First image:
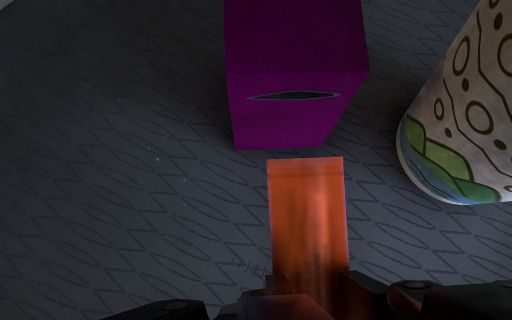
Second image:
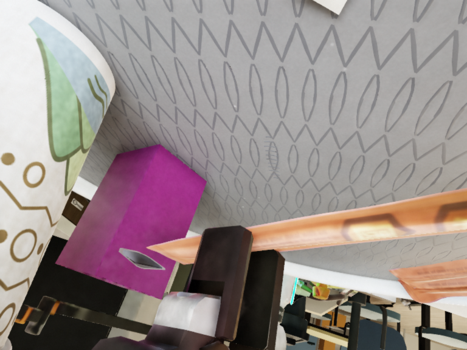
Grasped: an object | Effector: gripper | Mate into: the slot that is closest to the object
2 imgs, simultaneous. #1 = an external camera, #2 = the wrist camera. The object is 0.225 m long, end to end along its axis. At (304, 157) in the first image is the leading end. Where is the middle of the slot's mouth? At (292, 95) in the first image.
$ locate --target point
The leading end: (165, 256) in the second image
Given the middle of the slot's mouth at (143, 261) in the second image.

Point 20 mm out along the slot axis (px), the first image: (297, 151)
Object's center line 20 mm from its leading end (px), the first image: (307, 216)
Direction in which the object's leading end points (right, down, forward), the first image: [-0.05, -1.00, 0.06]
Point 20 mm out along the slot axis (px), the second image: (165, 265)
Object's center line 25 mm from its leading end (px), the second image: (202, 250)
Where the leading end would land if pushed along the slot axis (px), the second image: (142, 252)
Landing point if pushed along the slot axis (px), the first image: (299, 100)
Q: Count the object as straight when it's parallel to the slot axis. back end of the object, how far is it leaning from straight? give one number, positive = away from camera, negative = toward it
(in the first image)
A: +11°
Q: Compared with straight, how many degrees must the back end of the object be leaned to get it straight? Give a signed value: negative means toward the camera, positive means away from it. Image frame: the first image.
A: -11°
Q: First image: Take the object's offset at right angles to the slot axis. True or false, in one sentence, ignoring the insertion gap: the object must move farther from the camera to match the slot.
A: False, it must not move farther from the camera.
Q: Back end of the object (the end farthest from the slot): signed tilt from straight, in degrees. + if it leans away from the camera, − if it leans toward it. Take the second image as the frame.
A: 2°
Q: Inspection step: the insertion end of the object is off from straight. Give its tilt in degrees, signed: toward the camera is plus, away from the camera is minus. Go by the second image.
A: 2°
